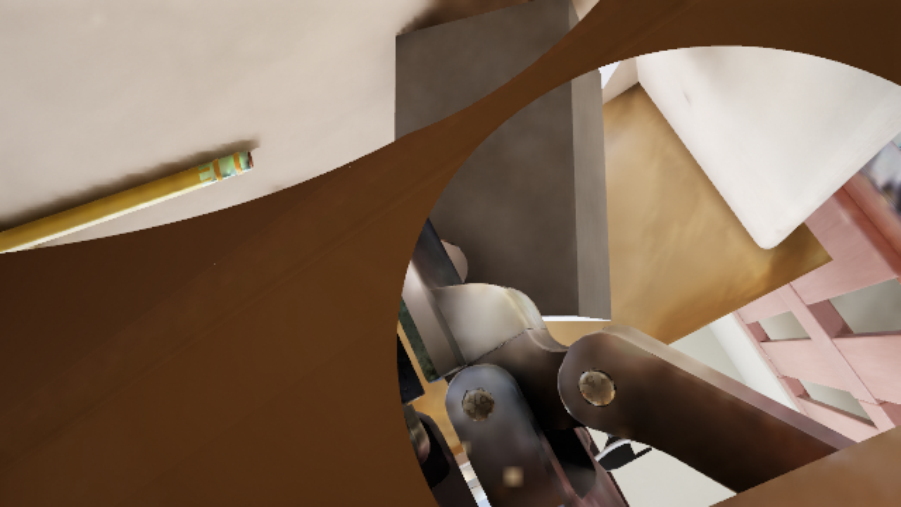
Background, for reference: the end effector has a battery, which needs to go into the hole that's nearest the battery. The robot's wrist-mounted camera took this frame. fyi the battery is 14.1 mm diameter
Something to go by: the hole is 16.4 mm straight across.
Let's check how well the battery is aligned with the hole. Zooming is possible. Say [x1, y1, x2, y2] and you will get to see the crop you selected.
[370, 190, 520, 340]
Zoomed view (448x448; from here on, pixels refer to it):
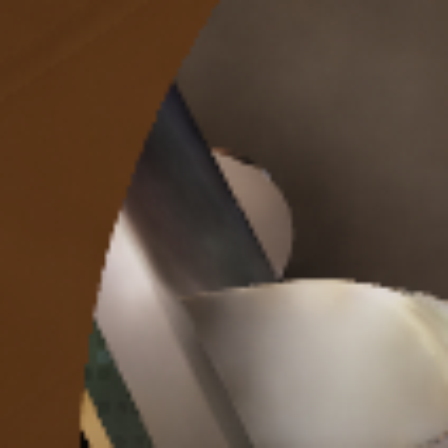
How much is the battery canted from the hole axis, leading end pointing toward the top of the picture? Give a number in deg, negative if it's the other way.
-1
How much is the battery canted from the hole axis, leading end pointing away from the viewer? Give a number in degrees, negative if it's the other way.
-1
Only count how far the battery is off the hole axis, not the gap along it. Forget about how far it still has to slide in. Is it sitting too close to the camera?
Yes
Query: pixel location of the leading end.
(229, 239)
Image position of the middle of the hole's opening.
(206, 234)
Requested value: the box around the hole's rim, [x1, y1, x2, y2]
[130, 148, 286, 321]
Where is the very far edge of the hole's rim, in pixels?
(132, 216)
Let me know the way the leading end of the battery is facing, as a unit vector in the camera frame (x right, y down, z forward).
[0.42, 0.14, 0.90]
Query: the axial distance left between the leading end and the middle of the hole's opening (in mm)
2.5
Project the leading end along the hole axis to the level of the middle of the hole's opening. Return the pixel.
(240, 242)
